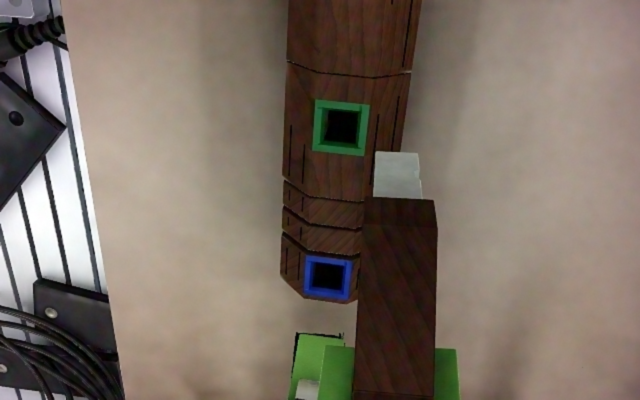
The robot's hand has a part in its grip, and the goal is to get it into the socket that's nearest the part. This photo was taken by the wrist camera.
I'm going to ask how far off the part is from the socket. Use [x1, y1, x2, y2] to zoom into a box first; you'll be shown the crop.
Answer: [240, 10, 530, 300]
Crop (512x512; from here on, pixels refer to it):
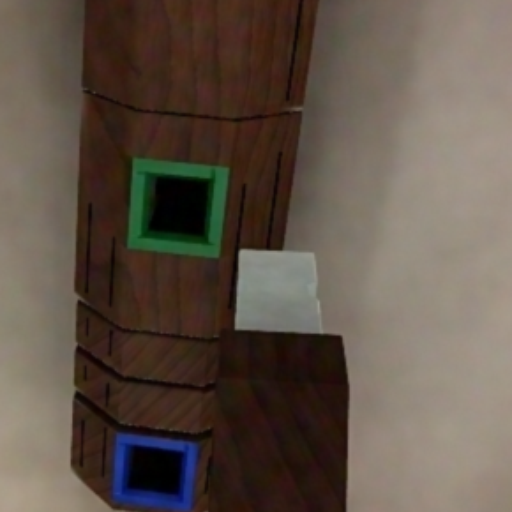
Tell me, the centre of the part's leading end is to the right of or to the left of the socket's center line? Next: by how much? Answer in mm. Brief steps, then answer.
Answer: Leading end at (274, 274), socket at (176, 208)
Gap along the axis ≈ 50.3 mm
Pushed straight in, it lands at (275, 185)
Its miss has a component of 93.3 px to the right
Scale that way ≈ 4.6 px/mm
Offset = 93.3 / 4.6 = 20.3 mm
Answer: 20.3 mm right
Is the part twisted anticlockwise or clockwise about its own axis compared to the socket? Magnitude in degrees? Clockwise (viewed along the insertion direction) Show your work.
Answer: Across its leading end, its midline runs from (243, 272) to (304, 275)
Matched to the socket, that would run from (244, 271) to (304, 277)
So it's rolled about 4° anticlockwise
Answer: 4° anticlockwise
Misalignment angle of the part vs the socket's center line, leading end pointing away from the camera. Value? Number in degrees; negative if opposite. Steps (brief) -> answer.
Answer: Leading end at (274, 274)
50 mm back along its center line: (277, 460)
If it were straight, that would be at (272, 432)
The difference has a component of 27.9 px further from the camera
At about 7.04 px/mm, that's 27.9 / 7.04 = 4.0 mm
Its back end leans asin(4.0 / 50) = 5° that way, so its leading end points nearer to the camera
Answer: -5
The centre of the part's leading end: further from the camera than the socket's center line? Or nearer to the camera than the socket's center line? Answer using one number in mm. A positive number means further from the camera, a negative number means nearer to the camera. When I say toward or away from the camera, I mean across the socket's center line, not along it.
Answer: -8.7
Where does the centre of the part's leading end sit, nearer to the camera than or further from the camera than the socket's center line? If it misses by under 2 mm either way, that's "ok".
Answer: Nearer
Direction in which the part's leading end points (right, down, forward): [0.11, -0.51, 0.85]
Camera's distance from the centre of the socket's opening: 20.8 cm
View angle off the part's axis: 27°
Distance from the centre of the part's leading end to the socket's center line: 22.1 mm
